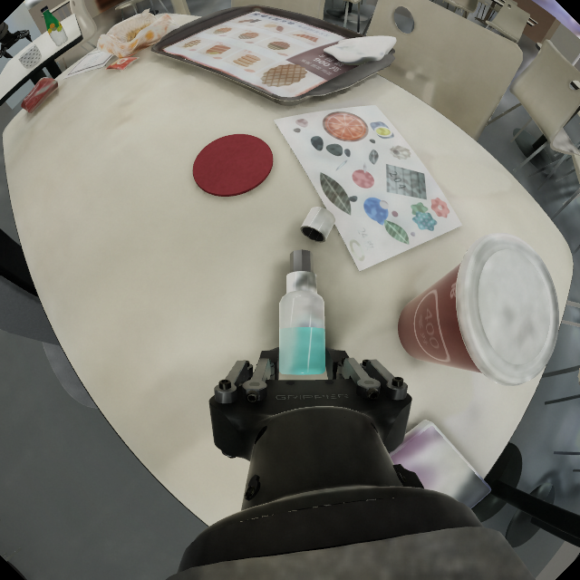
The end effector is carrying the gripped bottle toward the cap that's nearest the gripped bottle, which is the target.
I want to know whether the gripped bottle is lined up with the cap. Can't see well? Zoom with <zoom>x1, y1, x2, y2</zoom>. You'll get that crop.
<zoom>220, 220, 370, 370</zoom>
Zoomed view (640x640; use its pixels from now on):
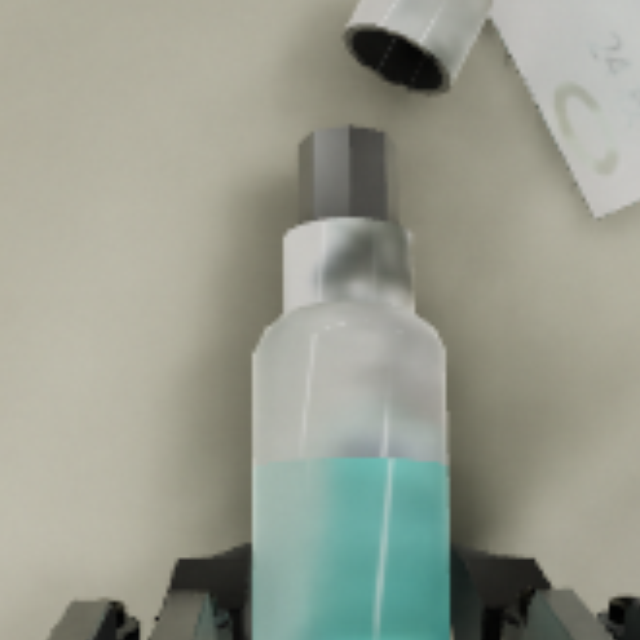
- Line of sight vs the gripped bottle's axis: 67°
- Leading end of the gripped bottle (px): (347, 145)
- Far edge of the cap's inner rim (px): (386, 78)
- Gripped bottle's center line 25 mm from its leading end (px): (348, 264)
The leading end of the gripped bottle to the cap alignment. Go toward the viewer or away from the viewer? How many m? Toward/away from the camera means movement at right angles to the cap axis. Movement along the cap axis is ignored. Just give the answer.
0.0005 m toward
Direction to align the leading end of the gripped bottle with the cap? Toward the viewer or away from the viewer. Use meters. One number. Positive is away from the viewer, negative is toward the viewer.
-0.0005
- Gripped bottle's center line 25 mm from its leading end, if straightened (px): (290, 251)
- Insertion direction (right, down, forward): [0.46, -0.87, 0.20]
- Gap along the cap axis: 0.0214 m
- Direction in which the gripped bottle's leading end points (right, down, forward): [0.00, -0.97, 0.26]
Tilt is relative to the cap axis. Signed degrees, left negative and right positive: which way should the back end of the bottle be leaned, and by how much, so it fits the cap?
-27°
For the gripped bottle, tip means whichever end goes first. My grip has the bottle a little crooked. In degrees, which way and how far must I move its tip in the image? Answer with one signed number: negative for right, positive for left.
-27°
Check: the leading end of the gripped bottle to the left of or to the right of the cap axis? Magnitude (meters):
0.0007 m left
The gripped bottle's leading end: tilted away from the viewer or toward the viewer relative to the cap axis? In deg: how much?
6° away
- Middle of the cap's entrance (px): (396, 60)
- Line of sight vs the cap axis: 66°
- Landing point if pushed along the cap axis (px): (393, 59)
